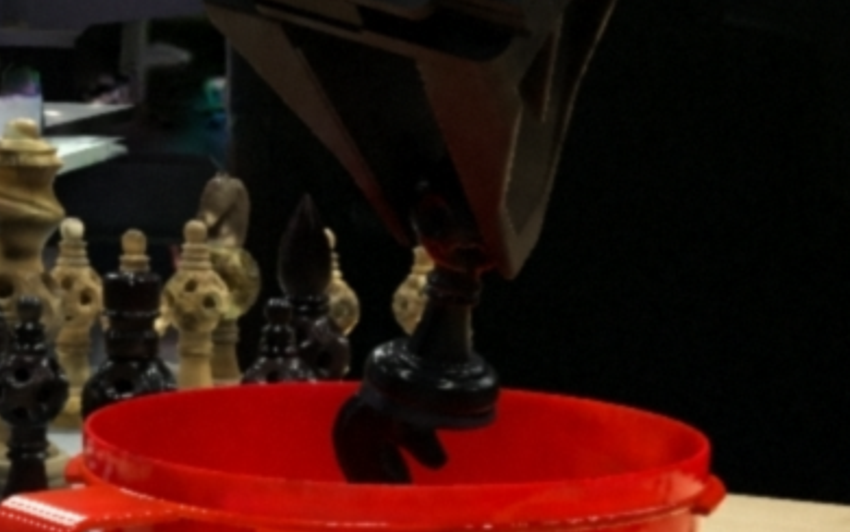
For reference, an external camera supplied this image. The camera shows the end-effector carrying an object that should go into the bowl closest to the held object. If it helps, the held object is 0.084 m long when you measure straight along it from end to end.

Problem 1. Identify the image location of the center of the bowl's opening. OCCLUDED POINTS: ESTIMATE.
(397, 430)

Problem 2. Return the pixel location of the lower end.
(427, 404)

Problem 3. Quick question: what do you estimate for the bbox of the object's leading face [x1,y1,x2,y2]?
[358, 377, 496, 432]

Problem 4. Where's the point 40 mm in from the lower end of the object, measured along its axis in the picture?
(463, 233)

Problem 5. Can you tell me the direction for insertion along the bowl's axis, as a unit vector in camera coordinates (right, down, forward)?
[-0.03, 0.99, 0.16]

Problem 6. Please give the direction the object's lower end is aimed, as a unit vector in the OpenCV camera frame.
[-0.20, 0.92, 0.33]

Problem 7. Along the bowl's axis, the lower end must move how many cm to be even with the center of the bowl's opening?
0.62 cm

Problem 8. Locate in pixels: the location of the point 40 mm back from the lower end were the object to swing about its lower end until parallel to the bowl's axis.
(433, 223)

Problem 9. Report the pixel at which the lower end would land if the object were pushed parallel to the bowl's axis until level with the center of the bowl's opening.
(426, 432)

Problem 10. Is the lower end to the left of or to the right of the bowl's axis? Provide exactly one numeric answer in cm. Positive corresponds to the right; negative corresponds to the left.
0.64

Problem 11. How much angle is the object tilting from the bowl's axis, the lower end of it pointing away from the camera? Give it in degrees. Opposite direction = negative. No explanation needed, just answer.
11

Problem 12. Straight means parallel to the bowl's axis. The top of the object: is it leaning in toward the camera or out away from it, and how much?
In toward the camera, 11 degrees

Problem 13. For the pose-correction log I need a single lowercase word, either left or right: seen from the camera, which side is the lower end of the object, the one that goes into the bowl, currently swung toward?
left

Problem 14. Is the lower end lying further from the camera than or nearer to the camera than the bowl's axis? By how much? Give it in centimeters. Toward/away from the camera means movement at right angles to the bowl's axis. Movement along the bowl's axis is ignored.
Unclear from this view: probably between 1.10 cm nearer and 0.10 cm further. A closer look or another angle would help.

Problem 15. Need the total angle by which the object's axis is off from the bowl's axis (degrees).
14°
